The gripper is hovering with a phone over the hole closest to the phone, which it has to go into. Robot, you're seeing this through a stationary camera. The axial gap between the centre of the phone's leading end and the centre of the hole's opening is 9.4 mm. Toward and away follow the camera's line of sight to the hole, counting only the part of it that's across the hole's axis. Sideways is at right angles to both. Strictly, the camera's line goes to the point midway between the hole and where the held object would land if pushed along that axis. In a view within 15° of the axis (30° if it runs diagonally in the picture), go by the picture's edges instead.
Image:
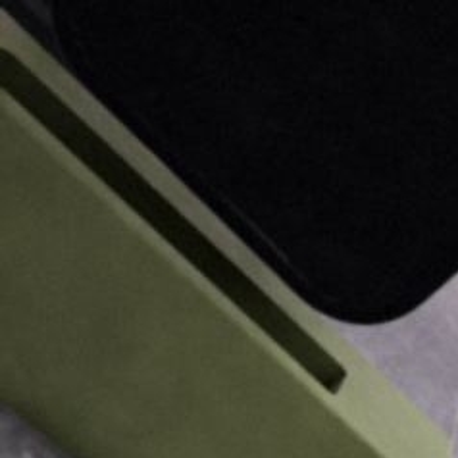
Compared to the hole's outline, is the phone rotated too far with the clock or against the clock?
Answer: with
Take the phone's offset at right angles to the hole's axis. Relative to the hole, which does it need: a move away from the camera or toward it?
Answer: away
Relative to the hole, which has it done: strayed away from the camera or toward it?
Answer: toward
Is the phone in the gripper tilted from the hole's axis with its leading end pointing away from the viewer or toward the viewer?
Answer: Away
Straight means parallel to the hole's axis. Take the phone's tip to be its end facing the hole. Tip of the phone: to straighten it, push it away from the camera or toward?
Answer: Toward
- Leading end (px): [207, 192]
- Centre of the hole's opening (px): [174, 226]
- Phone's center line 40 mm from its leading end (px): [371, 32]
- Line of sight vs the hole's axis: 71°
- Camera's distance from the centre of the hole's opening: 17.6 cm
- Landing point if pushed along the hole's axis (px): [169, 228]
